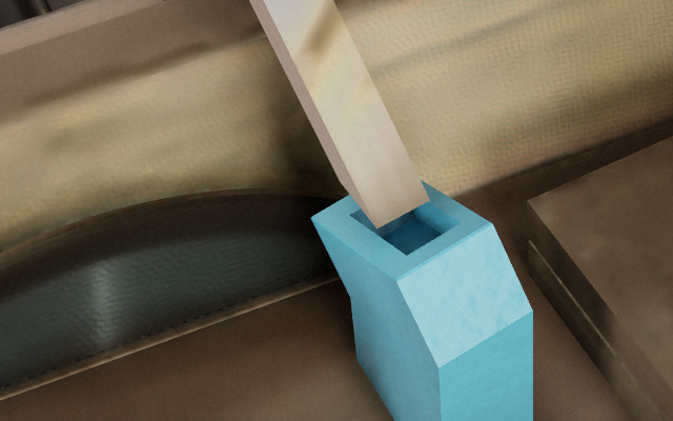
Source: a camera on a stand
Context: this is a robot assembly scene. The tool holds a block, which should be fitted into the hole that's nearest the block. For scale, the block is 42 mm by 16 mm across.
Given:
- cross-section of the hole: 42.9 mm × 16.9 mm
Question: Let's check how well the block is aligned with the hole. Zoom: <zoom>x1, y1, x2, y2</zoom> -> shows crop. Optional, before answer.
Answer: <zoom>180, 0, 590, 410</zoom>
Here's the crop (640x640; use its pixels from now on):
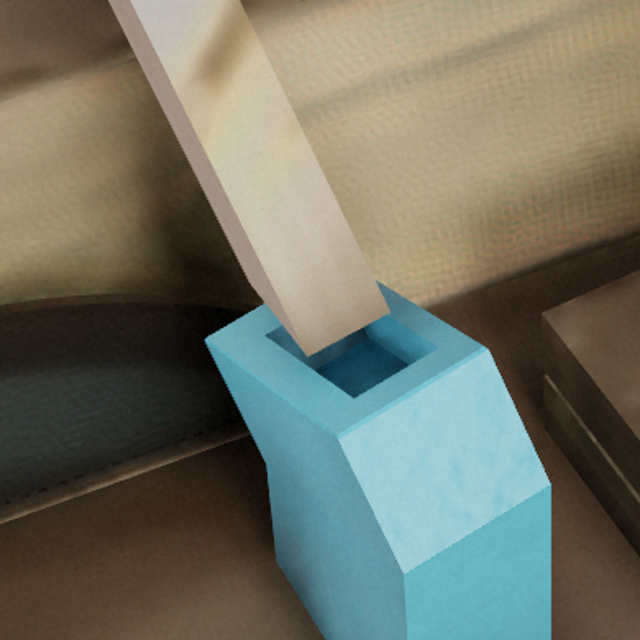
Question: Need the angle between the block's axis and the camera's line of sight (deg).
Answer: 67.7°
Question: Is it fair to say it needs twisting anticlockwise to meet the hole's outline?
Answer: Yes
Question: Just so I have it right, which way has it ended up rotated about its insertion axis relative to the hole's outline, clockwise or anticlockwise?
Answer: Clockwise
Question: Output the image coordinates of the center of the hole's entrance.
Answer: (349, 341)
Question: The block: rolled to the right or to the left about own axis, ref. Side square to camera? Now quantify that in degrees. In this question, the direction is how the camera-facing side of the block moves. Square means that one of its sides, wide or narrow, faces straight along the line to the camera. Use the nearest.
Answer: Right, 5.3°
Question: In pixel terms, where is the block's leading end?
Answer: (318, 297)
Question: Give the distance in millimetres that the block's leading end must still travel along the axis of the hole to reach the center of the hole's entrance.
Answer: 5 mm
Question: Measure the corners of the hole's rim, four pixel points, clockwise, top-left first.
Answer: (264, 335), (344, 288), (439, 347), (354, 398)
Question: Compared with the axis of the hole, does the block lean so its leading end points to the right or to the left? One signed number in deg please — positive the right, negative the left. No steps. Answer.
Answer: 0.5
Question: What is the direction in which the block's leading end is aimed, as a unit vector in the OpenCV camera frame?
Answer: [0.42, 0.83, 0.38]
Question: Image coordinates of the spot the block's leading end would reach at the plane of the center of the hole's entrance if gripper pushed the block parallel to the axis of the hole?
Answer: (329, 320)
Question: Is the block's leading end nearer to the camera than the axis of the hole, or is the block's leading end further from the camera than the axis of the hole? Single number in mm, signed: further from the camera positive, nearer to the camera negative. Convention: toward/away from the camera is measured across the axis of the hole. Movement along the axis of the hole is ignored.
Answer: 12
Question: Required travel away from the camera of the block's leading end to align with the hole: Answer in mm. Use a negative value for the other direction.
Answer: -12
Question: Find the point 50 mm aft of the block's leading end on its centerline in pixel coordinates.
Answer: (197, 52)
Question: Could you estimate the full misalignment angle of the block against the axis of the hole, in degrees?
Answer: 0.5°
